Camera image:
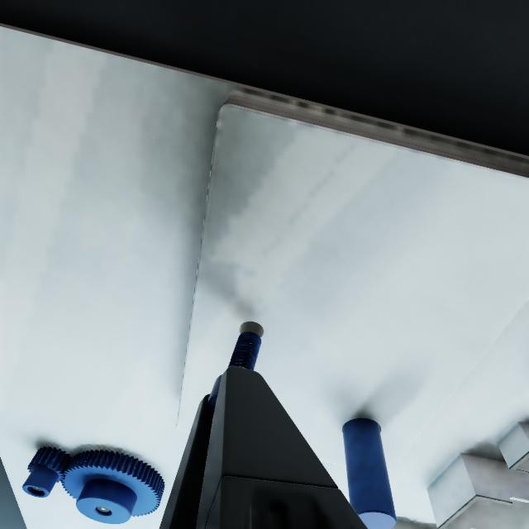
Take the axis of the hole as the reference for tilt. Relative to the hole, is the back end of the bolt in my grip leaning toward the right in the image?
No
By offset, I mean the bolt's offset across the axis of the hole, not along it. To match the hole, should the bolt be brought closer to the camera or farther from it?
Farther
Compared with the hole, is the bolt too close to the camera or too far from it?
Too close
